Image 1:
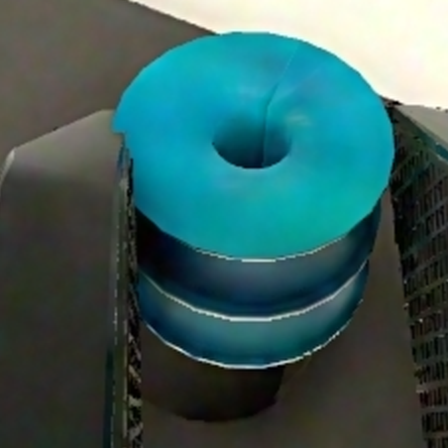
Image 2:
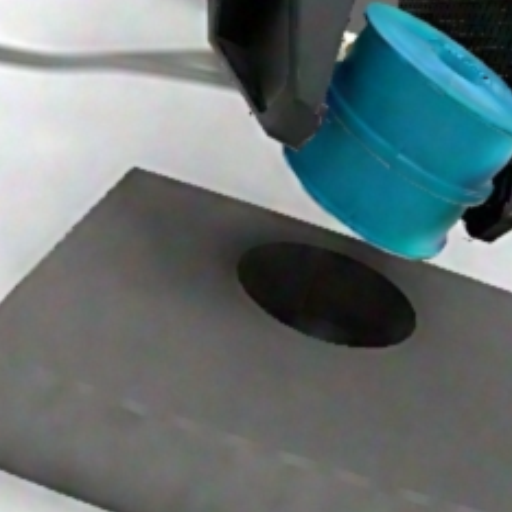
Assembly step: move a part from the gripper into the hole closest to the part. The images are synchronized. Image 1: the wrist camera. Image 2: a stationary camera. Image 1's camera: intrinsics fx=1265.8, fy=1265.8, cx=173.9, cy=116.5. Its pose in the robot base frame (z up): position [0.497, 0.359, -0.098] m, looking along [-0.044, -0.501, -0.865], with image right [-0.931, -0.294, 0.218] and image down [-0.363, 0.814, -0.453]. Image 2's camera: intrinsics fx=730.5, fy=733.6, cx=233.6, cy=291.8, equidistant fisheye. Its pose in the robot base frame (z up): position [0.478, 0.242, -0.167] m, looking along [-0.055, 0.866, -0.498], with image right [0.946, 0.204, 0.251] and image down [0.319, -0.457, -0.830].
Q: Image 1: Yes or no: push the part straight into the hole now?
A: No. Swing the part's rear end 13 deg right and 11 deg toward the bottom of the picture, pivoting on its lower end. Then push it straight in.
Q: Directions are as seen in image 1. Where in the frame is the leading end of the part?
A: [243, 256]
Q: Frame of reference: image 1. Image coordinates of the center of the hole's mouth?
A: [206, 306]
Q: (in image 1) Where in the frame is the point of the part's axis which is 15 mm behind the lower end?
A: [251, 146]
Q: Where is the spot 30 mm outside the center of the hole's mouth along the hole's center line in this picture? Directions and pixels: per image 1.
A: [307, 169]
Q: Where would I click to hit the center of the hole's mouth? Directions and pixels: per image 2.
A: [328, 290]
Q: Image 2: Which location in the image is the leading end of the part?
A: [365, 188]
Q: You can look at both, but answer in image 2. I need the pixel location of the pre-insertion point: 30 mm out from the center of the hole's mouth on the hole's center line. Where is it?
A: [420, 33]
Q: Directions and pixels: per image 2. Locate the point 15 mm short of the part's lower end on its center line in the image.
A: [449, 76]
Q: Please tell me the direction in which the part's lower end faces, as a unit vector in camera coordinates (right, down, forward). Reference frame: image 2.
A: [-0.47, 0.66, 0.59]
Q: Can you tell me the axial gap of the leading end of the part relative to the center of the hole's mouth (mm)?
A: 12.8 mm
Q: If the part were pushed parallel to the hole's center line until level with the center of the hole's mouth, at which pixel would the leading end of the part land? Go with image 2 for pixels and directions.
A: [328, 290]
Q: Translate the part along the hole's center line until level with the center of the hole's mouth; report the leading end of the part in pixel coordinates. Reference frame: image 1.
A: [206, 306]
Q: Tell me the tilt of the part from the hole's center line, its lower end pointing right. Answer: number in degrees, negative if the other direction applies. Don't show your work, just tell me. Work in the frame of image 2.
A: -16
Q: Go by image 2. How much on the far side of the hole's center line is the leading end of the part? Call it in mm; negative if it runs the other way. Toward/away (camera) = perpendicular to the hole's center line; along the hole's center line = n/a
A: 0.0
